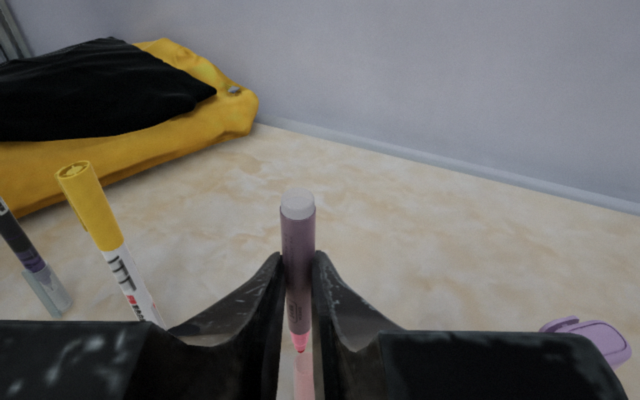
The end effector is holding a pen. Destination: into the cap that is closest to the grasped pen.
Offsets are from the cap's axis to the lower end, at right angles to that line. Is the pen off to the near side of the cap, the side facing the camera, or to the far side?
far
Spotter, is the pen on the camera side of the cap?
No
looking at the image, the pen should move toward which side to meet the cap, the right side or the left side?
the right side
